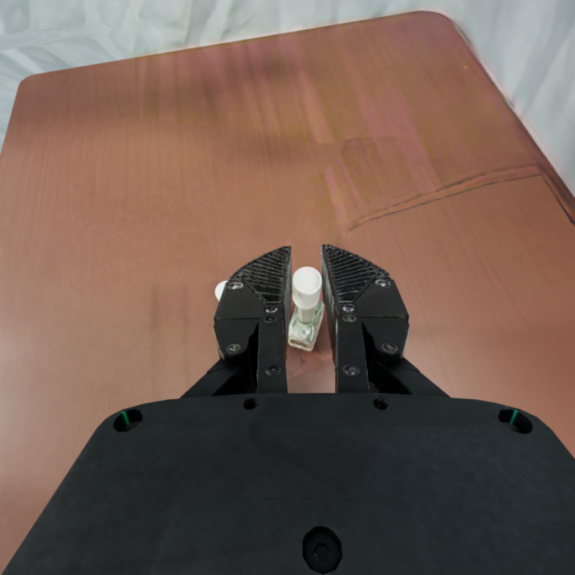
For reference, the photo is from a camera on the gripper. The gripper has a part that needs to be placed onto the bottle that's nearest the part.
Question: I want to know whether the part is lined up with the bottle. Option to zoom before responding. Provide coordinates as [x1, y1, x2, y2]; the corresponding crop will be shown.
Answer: [260, 230, 360, 330]
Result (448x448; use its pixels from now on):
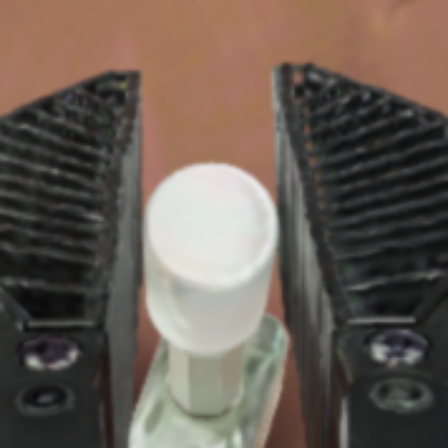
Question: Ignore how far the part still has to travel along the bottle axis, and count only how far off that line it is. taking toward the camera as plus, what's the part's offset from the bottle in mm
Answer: +6 mm
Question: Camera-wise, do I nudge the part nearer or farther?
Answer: farther
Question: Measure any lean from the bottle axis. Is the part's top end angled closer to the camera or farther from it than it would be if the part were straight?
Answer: It's angled closer to the camera.
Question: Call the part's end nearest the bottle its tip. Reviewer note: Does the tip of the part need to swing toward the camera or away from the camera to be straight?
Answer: The tip needs to swing 7° toward the camera.
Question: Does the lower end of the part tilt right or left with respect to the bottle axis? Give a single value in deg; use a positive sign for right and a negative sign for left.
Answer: -1
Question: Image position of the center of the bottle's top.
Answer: [206, 321]
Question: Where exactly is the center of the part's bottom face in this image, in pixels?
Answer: [206, 295]
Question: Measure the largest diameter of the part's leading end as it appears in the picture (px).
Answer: 120 px
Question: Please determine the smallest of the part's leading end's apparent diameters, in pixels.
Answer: 114 px
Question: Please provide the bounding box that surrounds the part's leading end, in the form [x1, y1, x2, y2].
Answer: [146, 238, 265, 353]
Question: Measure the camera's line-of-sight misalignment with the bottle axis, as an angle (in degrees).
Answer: 22°
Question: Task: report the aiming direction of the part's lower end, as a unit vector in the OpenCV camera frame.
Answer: [0.04, 0.30, 0.95]
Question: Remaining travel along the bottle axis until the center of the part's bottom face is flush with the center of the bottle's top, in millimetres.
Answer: 23 mm
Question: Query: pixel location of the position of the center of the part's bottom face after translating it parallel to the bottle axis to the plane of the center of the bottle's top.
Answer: [205, 356]
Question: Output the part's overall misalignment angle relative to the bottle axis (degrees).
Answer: 7°
